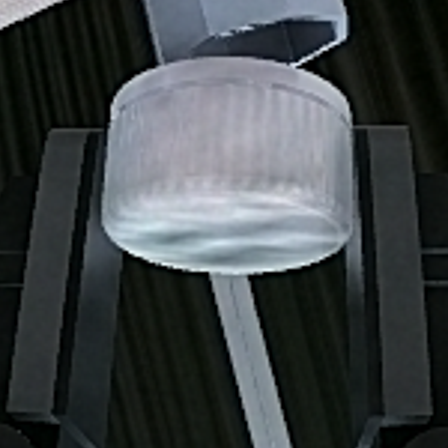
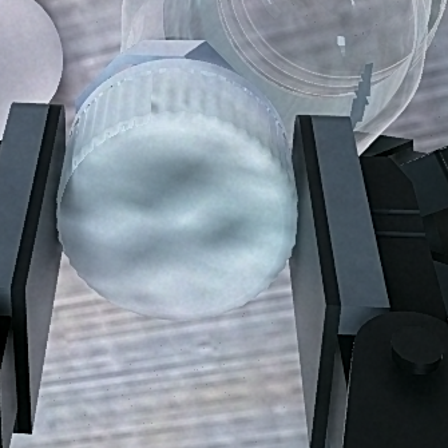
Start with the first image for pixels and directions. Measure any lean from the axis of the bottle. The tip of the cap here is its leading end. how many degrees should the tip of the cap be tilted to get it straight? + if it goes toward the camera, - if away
+15.7°

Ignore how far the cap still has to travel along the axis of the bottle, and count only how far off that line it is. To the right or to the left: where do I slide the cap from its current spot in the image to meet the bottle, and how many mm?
To the right, 5.8 mm

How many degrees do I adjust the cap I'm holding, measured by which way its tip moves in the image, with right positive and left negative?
-13.9°

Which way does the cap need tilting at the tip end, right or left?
Left

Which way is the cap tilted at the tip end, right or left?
Right
